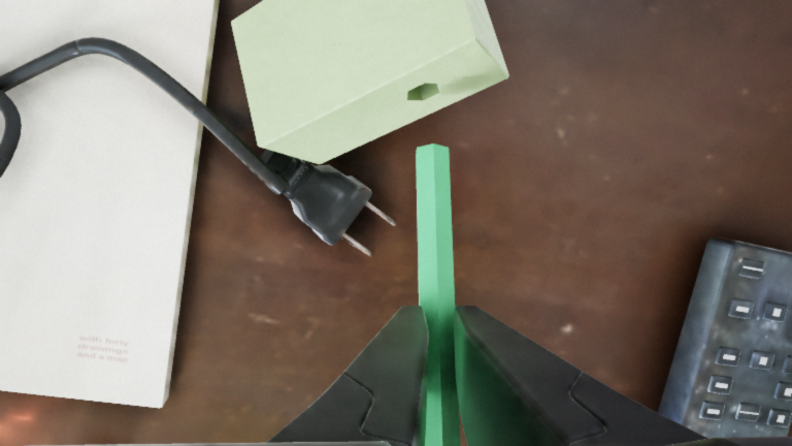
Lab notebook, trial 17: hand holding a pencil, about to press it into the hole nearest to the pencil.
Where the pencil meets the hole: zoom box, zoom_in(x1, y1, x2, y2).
zoom_in(330, 30, 580, 280)
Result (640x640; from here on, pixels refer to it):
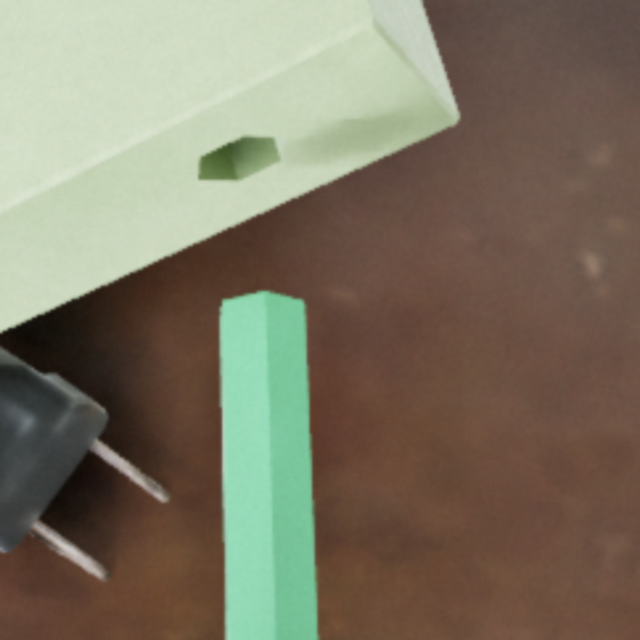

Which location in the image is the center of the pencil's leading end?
(261, 309)

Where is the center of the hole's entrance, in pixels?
(241, 159)

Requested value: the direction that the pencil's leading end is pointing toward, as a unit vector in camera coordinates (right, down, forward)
[-0.01, -0.96, 0.30]

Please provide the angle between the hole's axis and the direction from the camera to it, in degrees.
66

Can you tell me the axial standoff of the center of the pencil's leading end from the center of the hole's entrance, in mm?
13.7

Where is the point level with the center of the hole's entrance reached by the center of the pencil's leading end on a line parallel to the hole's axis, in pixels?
(219, 165)

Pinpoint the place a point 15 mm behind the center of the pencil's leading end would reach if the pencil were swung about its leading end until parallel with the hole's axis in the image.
(309, 475)

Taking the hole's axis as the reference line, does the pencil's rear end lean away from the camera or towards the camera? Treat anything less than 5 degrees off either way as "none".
Towards

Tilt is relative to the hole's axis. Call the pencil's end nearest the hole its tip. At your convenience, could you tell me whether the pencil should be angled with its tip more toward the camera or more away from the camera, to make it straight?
Toward

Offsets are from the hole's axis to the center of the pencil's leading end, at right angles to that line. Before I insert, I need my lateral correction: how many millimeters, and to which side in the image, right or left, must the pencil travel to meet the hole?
1.9 mm, right

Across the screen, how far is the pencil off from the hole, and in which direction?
1.9 mm to the left

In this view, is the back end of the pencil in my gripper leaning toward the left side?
Yes

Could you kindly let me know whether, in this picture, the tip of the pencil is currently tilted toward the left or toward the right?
The tip is tilted toward the right.
